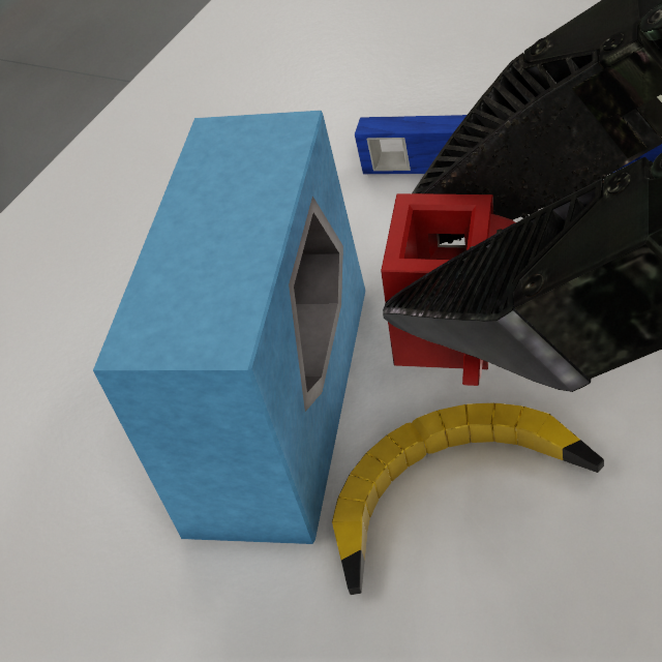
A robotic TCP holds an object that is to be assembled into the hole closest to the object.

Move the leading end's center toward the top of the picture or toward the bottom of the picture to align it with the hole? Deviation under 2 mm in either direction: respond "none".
down
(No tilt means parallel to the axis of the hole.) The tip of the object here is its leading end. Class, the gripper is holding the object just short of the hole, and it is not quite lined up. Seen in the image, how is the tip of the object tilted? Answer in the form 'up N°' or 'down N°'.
up 3°
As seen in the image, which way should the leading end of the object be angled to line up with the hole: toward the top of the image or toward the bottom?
bottom
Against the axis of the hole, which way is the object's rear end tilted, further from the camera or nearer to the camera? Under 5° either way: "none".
none
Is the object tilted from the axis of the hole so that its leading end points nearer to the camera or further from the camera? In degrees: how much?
nearer, 2°
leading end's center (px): (395, 280)
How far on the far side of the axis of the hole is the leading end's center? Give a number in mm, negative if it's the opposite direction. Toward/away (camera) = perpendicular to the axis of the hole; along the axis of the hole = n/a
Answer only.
-12
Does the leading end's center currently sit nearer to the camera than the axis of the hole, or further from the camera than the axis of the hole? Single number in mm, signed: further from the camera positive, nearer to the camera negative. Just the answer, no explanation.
-12
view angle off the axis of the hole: 75°
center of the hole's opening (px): (317, 295)
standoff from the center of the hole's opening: 24 mm
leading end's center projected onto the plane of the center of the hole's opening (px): (305, 282)
